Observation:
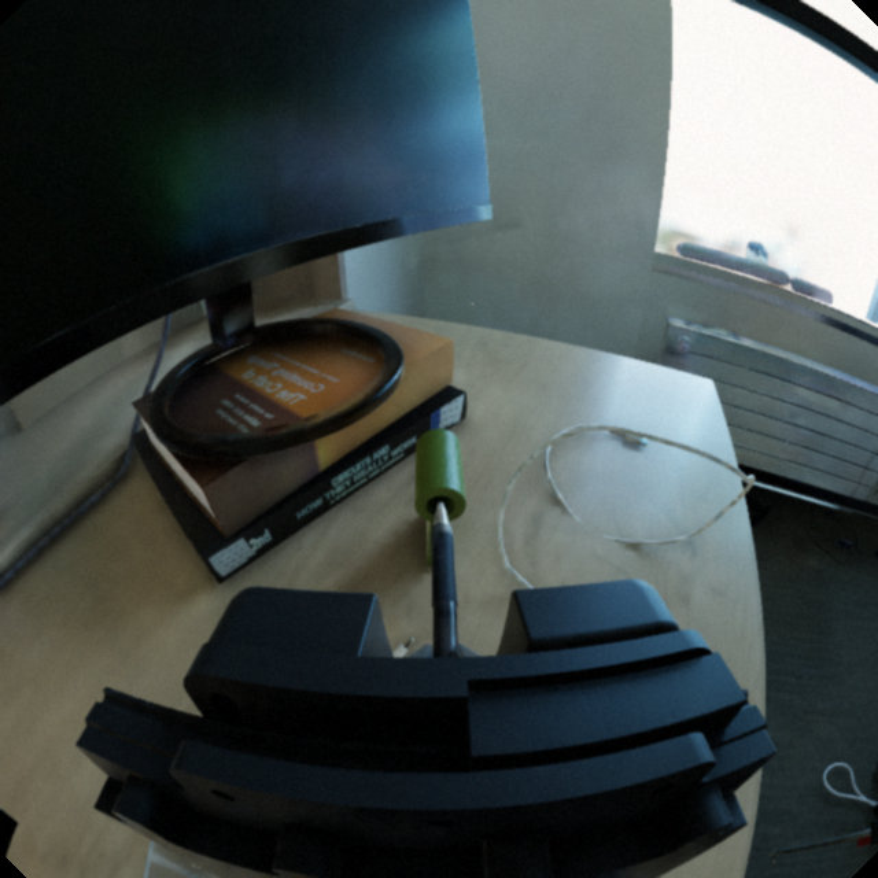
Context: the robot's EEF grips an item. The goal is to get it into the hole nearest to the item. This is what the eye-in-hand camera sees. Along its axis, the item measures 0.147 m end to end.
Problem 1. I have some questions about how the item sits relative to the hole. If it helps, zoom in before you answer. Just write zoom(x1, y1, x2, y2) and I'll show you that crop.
zoom(380, 470, 520, 610)
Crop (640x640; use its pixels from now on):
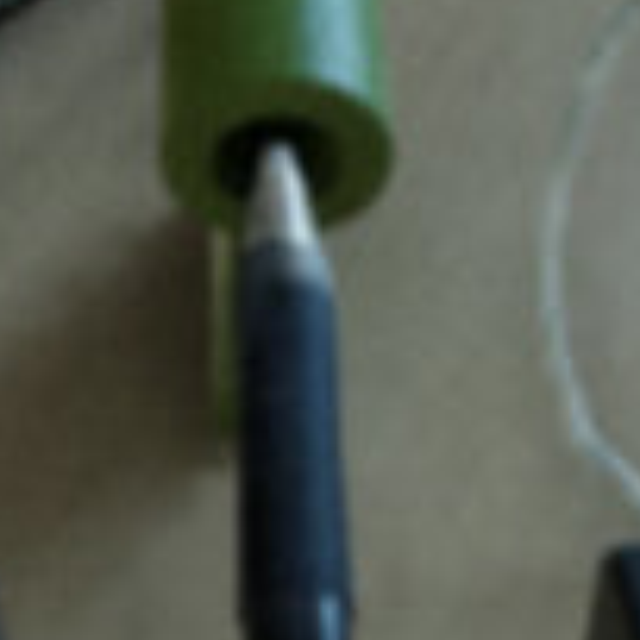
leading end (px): (277, 152)
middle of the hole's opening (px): (277, 163)
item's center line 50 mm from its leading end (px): (284, 546)
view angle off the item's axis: 48°
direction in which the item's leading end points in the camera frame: [-0.01, -0.63, 0.77]
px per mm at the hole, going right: 8.6
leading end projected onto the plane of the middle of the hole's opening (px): (275, 103)
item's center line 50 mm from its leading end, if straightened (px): (292, 536)
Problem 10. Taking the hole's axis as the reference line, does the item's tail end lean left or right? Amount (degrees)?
left, 1°
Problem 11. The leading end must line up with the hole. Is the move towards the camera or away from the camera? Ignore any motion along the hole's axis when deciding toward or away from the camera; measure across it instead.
away
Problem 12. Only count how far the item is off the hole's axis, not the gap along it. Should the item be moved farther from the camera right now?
Yes
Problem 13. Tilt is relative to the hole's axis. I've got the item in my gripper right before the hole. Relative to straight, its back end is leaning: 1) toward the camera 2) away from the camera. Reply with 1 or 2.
2
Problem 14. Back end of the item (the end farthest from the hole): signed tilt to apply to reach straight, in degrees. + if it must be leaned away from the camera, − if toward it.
-2°
